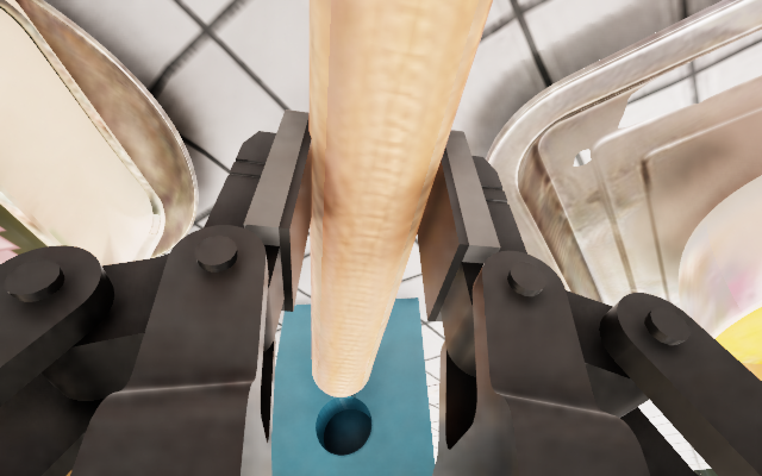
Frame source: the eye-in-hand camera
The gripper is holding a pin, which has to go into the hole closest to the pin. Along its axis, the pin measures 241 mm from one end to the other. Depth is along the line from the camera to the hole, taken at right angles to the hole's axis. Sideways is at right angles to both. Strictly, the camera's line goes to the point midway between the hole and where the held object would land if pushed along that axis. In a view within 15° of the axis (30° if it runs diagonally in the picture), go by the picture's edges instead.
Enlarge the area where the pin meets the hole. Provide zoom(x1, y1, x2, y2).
zoom(170, 176, 470, 476)
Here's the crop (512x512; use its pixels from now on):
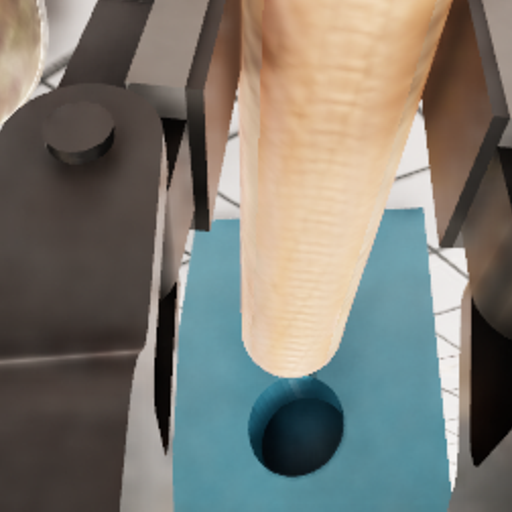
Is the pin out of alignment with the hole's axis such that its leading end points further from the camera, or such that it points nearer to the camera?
further
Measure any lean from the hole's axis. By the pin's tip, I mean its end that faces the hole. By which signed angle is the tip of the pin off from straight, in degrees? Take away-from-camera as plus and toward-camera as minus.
+7°
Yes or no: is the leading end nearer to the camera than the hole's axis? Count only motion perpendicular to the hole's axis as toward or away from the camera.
no
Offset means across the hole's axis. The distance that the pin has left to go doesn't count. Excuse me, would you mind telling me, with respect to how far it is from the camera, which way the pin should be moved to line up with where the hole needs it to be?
Nearer the camera
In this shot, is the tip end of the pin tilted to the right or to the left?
It's tilted to the left.
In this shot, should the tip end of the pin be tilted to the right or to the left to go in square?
It should be tilted to the right.
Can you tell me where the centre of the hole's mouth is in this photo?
(295, 423)
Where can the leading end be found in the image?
(291, 331)
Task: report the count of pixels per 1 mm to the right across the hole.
3.8
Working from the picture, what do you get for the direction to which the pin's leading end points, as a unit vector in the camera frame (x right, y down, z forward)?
[-0.14, 0.63, 0.77]
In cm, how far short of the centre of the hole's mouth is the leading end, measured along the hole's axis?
2.6 cm
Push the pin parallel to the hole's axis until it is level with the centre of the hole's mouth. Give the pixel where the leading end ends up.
(305, 366)
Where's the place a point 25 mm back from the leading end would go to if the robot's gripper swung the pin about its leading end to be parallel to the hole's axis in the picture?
(275, 288)
